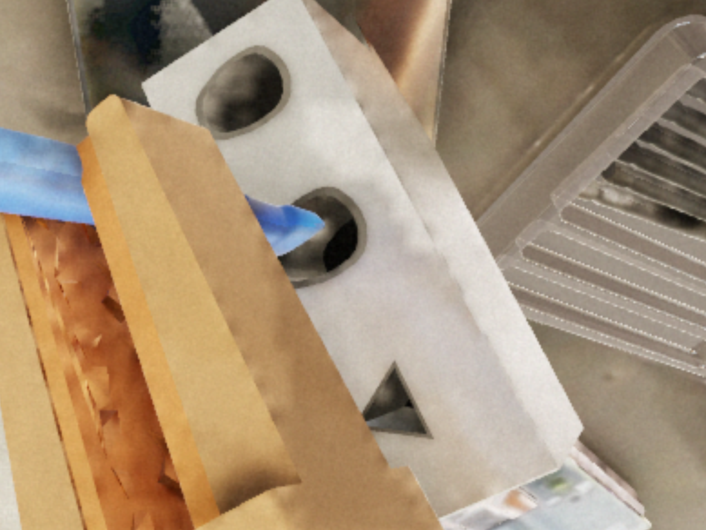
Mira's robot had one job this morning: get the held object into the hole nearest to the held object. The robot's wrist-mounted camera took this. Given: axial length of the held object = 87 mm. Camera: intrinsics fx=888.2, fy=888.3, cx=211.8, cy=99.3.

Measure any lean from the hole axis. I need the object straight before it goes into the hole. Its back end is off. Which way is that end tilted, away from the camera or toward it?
Away from the camera.
